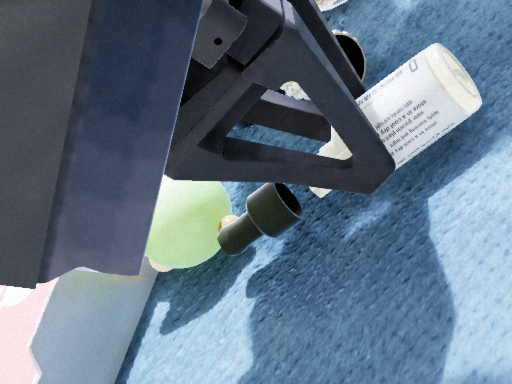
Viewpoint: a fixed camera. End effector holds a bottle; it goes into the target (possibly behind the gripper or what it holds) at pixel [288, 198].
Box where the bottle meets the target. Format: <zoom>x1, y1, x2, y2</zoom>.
<zoom>240, 90, 420, 270</zoom>
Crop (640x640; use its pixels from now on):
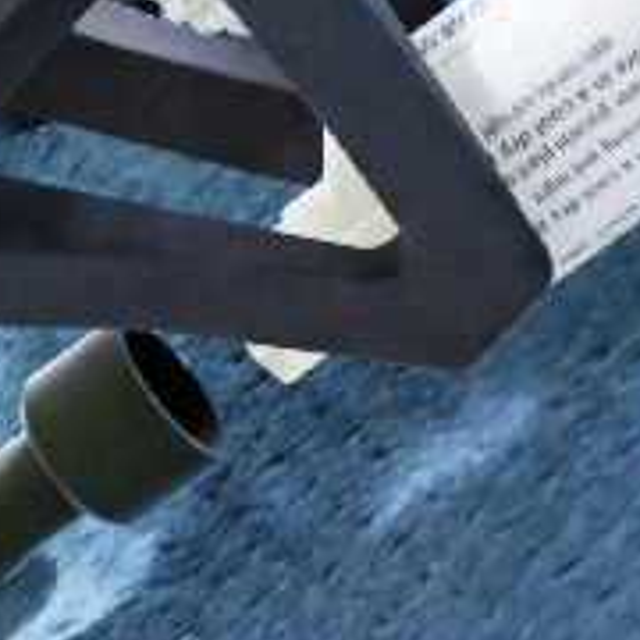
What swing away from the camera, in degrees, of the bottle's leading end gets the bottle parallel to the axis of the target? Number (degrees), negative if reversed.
0
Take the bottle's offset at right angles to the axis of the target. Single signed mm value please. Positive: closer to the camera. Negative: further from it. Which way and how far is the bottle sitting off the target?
5.0
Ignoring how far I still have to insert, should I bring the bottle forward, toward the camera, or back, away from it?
I should bring it back.
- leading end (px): (253, 327)
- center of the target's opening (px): (173, 385)
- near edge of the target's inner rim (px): (155, 398)
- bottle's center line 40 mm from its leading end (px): (576, 90)
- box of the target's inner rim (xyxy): [123, 322, 222, 448]
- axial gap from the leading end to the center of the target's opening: 11.5 mm
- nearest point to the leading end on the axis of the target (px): (263, 318)
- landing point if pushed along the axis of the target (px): (162, 394)
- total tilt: 1°
